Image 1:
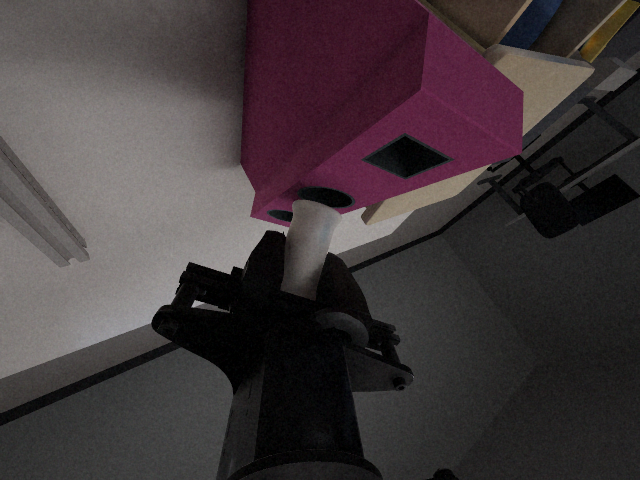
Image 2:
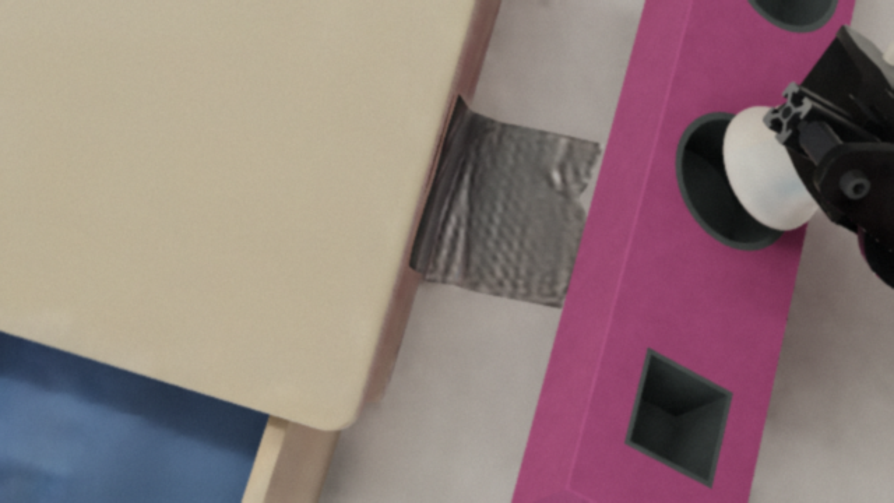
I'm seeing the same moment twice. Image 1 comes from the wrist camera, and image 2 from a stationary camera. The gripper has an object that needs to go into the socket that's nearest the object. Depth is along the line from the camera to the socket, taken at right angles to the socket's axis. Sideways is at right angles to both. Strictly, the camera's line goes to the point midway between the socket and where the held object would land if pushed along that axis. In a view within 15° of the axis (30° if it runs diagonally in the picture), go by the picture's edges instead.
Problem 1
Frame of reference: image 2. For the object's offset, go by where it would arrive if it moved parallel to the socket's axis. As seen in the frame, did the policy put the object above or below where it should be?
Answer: Below

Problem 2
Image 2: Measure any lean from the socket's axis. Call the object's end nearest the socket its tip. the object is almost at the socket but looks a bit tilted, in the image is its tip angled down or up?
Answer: its tip is angled up.

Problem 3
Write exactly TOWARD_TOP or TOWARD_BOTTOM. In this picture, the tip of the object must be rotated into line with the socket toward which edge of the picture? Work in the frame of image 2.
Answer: TOWARD_BOTTOM

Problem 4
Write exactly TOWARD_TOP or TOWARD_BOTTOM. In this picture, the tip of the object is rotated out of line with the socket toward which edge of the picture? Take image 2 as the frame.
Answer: TOWARD_TOP

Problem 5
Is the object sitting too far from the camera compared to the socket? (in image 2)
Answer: Yes

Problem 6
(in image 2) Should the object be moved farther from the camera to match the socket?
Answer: No

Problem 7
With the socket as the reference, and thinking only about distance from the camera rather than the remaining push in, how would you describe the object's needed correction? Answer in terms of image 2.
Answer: Closer to the camera

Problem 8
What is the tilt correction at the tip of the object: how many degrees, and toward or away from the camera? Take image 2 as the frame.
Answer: 7° away from the camera
